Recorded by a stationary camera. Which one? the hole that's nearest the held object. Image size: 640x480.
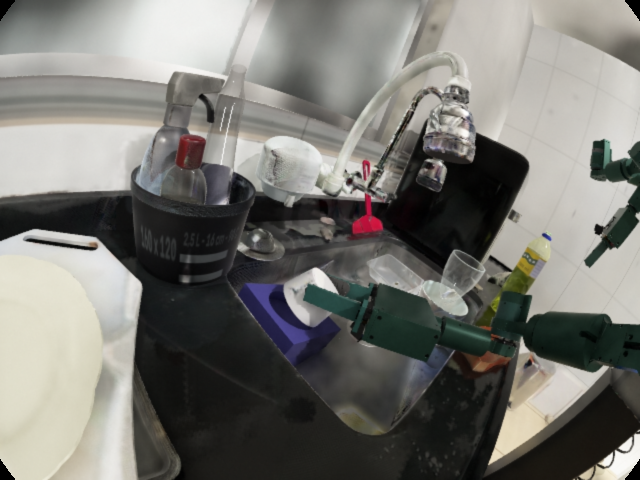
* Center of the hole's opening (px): (292, 309)
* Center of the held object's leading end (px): (301, 304)
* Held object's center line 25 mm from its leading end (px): (314, 295)
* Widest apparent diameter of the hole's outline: 55 px
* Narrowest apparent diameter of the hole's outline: 24 px
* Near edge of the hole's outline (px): (283, 320)
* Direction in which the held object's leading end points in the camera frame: [-0.78, 0.58, 0.22]
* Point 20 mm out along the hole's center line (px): (299, 300)
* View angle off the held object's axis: 66 degrees
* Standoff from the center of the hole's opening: 16 mm
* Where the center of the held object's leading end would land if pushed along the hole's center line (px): (295, 311)
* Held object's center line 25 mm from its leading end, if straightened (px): (310, 292)
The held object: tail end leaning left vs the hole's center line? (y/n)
No
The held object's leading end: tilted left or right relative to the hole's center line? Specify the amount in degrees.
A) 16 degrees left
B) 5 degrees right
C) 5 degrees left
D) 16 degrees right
A
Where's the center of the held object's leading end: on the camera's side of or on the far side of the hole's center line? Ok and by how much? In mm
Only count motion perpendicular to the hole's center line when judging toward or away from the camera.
Unclear from this view: probably between 8 mm to the camera's side and 7 mm to the far side. I'd look again from closer, or from another side.
